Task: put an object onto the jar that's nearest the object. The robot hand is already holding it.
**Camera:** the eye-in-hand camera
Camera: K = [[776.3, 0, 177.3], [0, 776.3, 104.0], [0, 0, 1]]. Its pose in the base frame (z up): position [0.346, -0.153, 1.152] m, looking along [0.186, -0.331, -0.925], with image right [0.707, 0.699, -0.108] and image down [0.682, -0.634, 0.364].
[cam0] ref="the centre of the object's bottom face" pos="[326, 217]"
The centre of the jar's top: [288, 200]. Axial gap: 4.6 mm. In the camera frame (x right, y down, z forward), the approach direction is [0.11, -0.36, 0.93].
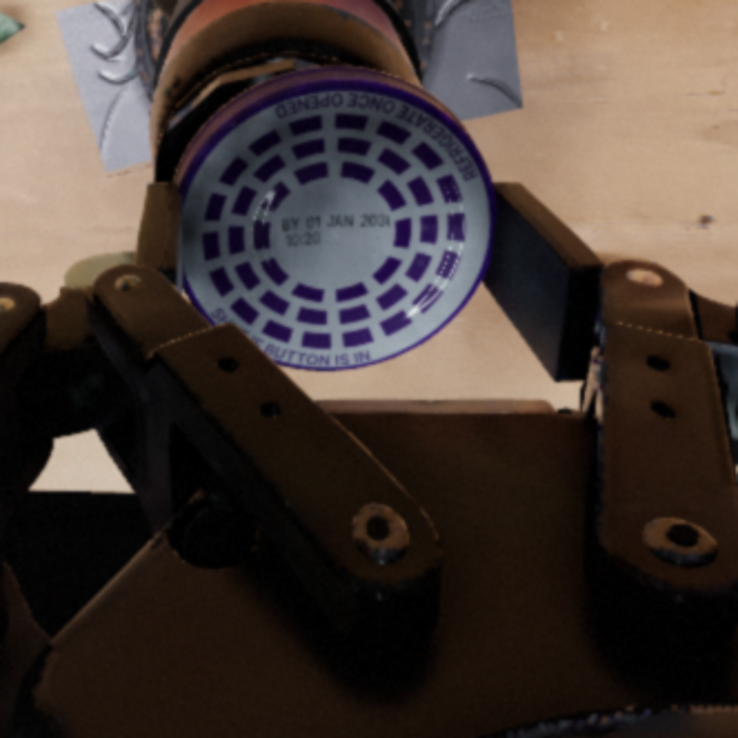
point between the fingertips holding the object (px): [322, 213]

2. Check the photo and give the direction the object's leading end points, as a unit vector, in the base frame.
[-0.04, -0.10, -0.99]

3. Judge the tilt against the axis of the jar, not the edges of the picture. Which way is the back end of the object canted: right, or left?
It's canted right.

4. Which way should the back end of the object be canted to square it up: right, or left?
It should be canted left.

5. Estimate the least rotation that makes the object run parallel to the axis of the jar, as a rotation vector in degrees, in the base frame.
[6, -2, 0]

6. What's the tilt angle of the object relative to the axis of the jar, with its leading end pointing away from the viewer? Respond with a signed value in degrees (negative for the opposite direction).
+2

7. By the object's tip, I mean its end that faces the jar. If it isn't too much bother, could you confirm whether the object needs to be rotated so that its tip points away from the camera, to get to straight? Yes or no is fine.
No

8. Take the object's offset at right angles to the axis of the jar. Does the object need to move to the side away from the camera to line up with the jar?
No

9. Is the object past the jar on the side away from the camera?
Yes

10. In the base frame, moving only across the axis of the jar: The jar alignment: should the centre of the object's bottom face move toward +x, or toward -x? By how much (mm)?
7 mm -x
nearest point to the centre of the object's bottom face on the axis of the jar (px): [288, 210]

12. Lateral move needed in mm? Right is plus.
-8 mm
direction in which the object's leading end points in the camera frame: [0.01, -0.33, 0.95]
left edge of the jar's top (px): [151, 210]
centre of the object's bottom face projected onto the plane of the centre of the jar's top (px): [325, 207]
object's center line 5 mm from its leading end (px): [330, 229]
